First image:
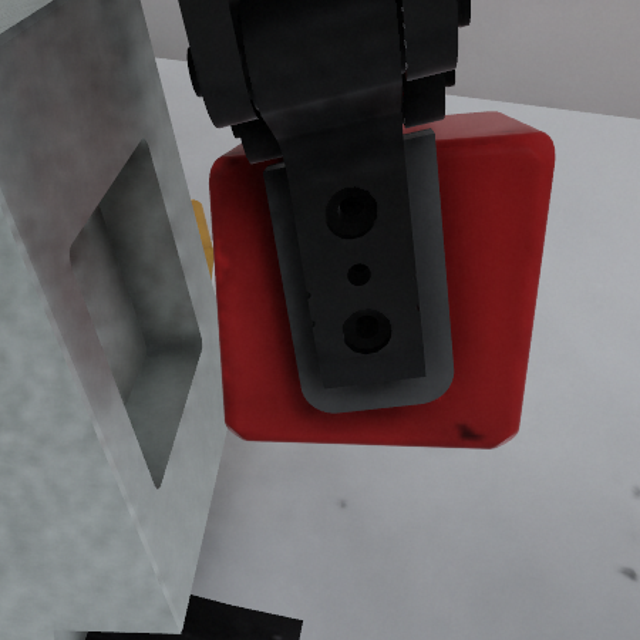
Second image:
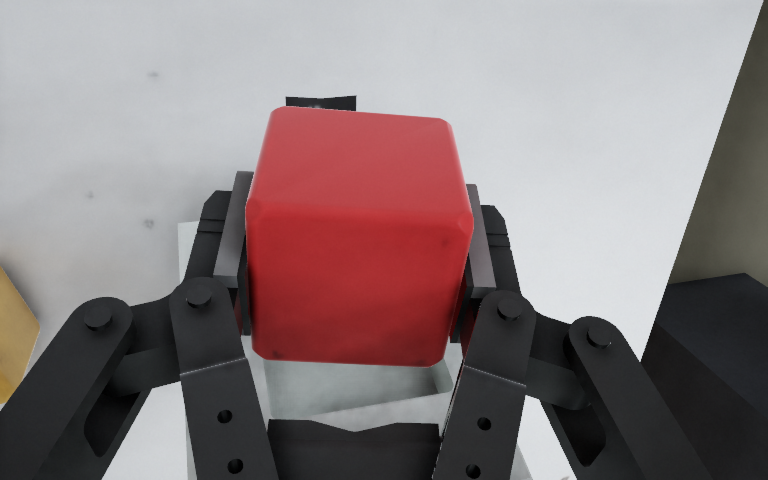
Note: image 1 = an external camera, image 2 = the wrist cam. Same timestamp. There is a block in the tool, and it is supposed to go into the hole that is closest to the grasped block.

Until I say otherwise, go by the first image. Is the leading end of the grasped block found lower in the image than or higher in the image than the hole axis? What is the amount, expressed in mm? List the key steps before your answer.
Leading end at [238, 276], hole at [151, 309]
Gap along the axis ≈ 18.5 mm
Pushed straight in, it lands at [148, 289]
Its miss has a component of 20.5 px up in the image
Scale that way ≈ 5.07 px/mm
Offset = 20.5 / 5.07 = 4.0 mm
Final answer: Higher, 4.0 mm
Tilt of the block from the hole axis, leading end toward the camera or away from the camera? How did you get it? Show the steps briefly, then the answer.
If it were straight, the block would be seen about 78° from end-on
It's seen about 80° from end-on
Its rear end leans 80 - 78 = 2° away from the camera, so its leading end points toward the camera
Final answer: Toward
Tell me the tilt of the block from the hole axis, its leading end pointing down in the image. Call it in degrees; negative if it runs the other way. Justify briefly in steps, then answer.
Leading end at [238, 276]
30 mm back along its center line: [404, 271]
If it were straight, that would be at [404, 252]
The difference has a component of 18.5 px down in the image
At about 5.72 px/mm, that's 18.5 / 5.72 = 3.2 mm
Its rear end leans asin(3.2 / 30) = 6° that way, so its leading end points up in the image
Final answer: -6
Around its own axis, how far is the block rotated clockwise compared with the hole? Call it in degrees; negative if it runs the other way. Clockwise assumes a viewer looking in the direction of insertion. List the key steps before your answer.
Across its leading end, its midline runs from [232, 144] to [244, 389]
Matched to the hole, that would run from [226, 152] to [248, 376]
So it's rolled about 14° clockwise
Final answer: 14
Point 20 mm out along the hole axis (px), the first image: [249, 296]
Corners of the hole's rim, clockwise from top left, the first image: [145, 134], [203, 344], [158, 494], [66, 252]
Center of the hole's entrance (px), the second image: [347, 330]
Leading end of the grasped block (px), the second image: [349, 301]
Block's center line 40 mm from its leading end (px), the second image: [360, 181]
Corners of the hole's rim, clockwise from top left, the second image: [251, 277], [406, 259], [456, 390], [271, 422]
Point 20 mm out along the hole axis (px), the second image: [352, 287]
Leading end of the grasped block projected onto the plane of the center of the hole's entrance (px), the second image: [345, 341]
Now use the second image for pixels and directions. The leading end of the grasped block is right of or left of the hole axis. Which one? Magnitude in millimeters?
Left, 0.4 mm
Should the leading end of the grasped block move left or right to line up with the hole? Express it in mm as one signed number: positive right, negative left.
0.4
